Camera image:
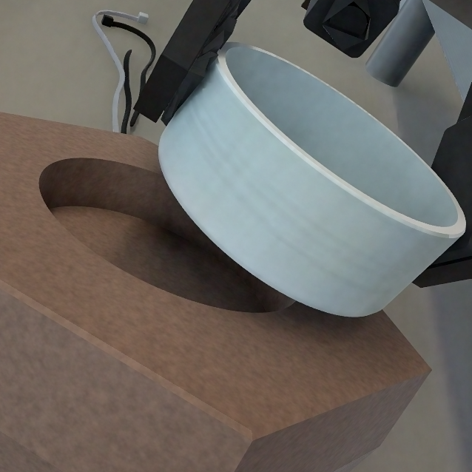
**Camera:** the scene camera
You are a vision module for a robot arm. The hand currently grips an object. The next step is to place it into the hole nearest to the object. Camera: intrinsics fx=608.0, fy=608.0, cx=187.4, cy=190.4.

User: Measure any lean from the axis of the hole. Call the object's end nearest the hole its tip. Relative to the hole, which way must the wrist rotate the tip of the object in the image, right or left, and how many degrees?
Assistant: Right, 9 degrees
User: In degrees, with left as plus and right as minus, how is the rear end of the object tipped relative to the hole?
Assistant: -9°
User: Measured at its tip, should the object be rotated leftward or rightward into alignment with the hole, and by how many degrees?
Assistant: Rightward, 9°
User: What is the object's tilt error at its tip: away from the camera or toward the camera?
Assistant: The tip is off by 8° away from the camera.
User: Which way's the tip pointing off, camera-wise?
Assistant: Away from the camera.
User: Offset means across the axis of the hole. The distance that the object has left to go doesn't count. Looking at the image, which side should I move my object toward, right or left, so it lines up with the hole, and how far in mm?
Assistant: Left, 21.2 mm
